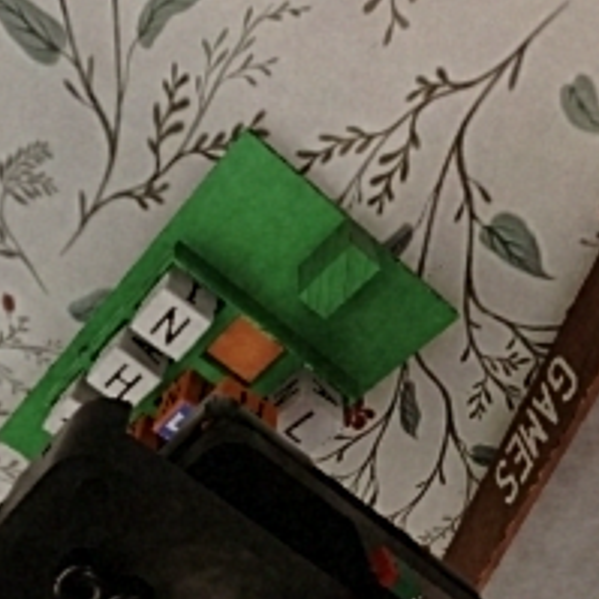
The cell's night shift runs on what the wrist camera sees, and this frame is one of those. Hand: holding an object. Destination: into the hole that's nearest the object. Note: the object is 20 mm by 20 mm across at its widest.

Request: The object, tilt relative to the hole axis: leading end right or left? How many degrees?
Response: Right, 2 deg
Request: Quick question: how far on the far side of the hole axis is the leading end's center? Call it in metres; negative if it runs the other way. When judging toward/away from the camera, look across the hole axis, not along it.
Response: 0.0002
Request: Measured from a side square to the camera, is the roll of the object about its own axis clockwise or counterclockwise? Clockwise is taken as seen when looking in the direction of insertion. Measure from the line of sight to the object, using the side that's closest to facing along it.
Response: Clockwise
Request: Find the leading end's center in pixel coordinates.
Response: (235, 410)
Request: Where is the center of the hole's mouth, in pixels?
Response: (244, 355)
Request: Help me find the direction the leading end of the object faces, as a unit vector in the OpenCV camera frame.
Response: [0.15, -0.49, 0.86]
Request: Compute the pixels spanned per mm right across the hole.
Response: 2.8
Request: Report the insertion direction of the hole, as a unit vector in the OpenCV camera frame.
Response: [0.12, -0.47, 0.88]
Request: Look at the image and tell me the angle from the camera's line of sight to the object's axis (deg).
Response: 40 deg
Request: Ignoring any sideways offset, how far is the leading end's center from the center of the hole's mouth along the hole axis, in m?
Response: 0.0318 m
